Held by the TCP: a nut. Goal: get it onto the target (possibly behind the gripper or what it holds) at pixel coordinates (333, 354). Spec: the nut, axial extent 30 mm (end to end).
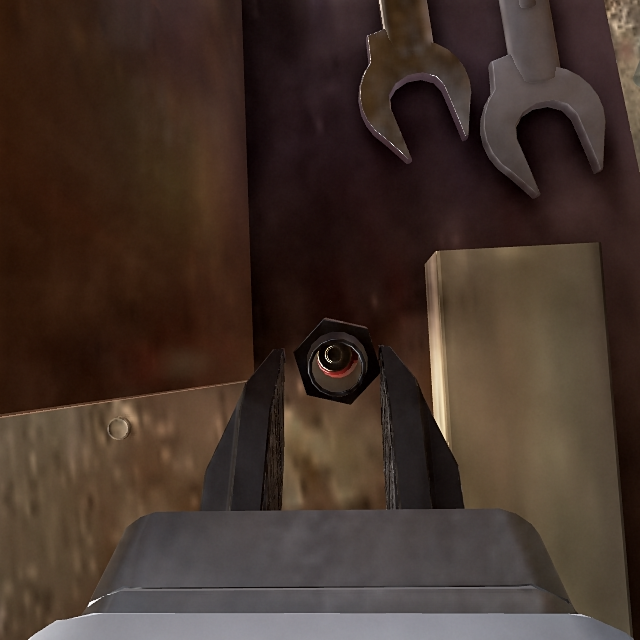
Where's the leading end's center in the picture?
[337, 356]
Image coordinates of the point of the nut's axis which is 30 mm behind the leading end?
[336, 367]
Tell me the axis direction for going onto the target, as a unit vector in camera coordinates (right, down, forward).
[0.05, 0.06, 1.00]
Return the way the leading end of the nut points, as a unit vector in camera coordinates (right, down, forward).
[0.04, -0.03, 1.00]
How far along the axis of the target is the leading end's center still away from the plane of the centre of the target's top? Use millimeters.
Can't tell exactly when looking along the axis: roughly 0 to 14 mm. A look from the side would help.
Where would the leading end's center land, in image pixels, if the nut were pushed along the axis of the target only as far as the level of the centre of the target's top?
[337, 356]
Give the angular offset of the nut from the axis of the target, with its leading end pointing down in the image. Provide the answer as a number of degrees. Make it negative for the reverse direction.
-5
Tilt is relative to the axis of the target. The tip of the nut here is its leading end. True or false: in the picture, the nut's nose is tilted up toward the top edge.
True
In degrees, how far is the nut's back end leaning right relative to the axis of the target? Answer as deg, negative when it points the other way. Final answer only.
1
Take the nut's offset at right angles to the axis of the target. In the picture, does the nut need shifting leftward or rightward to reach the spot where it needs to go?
It needs shifting leftward.
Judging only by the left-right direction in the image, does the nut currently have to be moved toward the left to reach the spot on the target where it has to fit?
Yes
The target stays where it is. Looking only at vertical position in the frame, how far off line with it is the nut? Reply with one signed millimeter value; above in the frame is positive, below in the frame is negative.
-0.7 mm
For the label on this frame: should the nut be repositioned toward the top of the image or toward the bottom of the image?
Top
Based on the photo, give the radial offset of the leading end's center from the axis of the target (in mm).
1.3 mm
